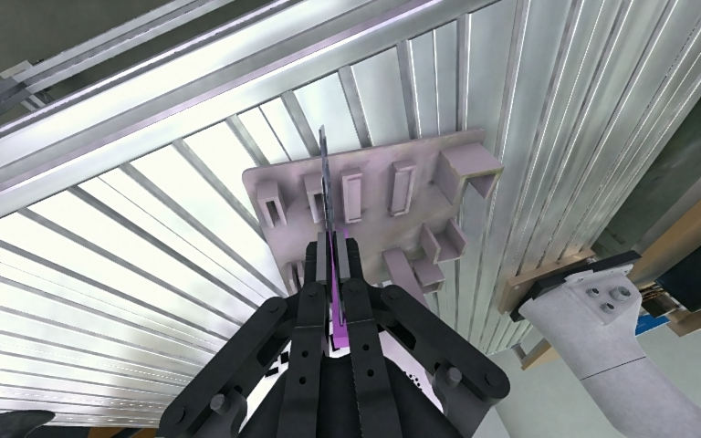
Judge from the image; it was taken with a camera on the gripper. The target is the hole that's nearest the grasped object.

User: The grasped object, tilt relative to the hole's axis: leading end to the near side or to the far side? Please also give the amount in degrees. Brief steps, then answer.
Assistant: If it were straight, the grasped object would be seen about 25° from end-on
It's seen about 47° from end-on
Its rear end leans 47 - 25 = 22° to the far side, so its leading end points to the near side
=> Near side, 22°
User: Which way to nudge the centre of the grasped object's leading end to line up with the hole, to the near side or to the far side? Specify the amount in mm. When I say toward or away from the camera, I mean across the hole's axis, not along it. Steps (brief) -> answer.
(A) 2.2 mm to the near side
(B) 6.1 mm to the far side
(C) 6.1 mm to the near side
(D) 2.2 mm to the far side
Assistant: Leading end at [341, 309], hole at [341, 306]
Gap along the axis ≈ 7.5 mm
Pushed straight in, it lands at [342, 314]
Its miss has a component of 7.5 px to the near side
Scale that way ≈ 1.22 px/mm
Offset = 7.5 / 1.22 = 6.1 mm
=> B
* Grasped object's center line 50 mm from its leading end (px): [335, 254]
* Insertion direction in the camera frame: [0.03, 0.69, 0.73]
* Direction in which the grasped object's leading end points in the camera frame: [0.07, 0.91, 0.42]
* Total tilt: 22°
